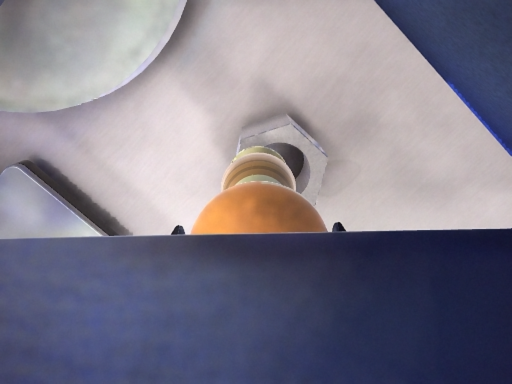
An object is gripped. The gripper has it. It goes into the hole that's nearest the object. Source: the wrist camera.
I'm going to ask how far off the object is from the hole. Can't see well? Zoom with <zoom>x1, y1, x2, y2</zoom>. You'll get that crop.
<zoom>160, 80, 360, 280</zoom>
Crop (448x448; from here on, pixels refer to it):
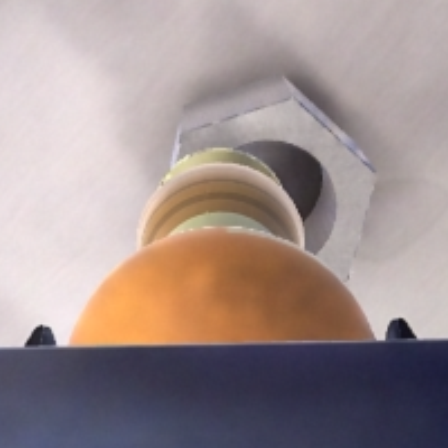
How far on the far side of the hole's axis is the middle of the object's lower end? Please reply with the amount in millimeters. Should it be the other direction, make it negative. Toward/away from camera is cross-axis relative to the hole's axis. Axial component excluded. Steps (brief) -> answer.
Leading end at [219, 213], hole at [266, 209]
Gap along the axis ≈ 22.8 mm
Pushed straight in, it lands at [217, 187]
Its miss has a component of 29.4 px closer to the camera
Scale that way ≈ 3.92 px/mm
Offset = 29.4 / 3.92 = 7.5 mm
Answer: -7.5
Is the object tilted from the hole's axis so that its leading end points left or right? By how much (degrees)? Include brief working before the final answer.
Leading end at [219, 213]
50 mm back along its center line: [221, 297]
If it were straight, that would be at [226, 294]
The difference has a component of 5.8 px left
At about 5.77 px/mm, that's 5.8 / 5.77 = 1.0 mm
Its back end leans asin(1.0 / 50) = 1° that way, so its leading end points right
Answer: right, 1 deg
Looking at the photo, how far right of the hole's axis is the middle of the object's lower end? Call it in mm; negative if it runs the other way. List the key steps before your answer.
Leading end at [219, 213], hole at [266, 209]
Gap along the axis ≈ 22.8 mm
Pushed straight in, it lands at [217, 187]
Its miss has a component of 44.8 px left
Scale that way ≈ 4.06 px/mm
Offset = 44.8 / 4.06 = 11.0 mm
Answer: -11.0
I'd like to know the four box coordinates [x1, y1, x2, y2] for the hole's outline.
[196, 140, 336, 274]
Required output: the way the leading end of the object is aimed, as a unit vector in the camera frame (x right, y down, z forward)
[0.00, -0.33, 0.94]
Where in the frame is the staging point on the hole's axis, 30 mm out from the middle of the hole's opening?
[276, 246]
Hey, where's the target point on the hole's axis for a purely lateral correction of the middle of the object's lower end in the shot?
[273, 236]
